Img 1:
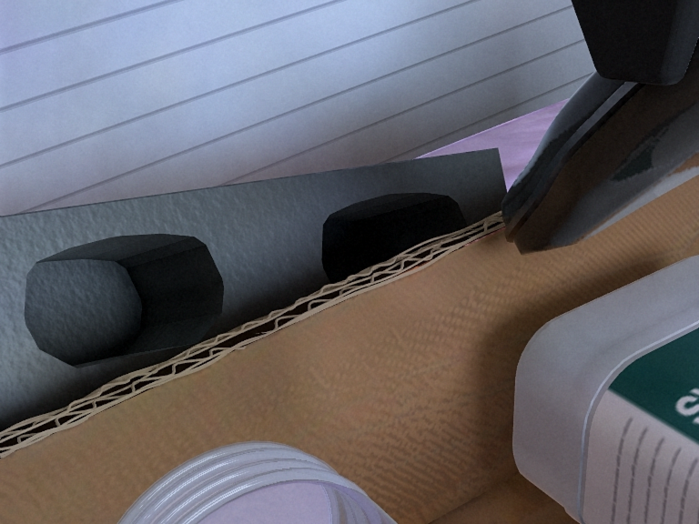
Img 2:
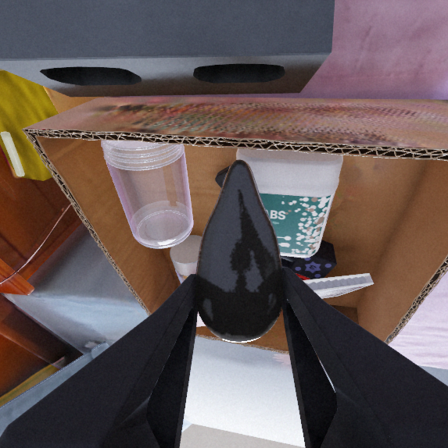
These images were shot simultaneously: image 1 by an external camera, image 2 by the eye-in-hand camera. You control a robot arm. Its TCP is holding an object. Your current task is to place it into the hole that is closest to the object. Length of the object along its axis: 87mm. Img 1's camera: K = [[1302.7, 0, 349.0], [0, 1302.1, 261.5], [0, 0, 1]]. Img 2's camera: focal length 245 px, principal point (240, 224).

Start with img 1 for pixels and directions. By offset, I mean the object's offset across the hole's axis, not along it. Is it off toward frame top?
No
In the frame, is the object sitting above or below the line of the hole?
Below
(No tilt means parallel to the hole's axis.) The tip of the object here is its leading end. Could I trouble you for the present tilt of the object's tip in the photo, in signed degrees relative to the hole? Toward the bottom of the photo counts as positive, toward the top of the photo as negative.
+19°
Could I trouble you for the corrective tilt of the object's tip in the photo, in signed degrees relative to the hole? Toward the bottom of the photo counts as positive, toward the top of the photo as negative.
-19°
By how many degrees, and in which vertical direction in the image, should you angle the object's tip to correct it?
19° up
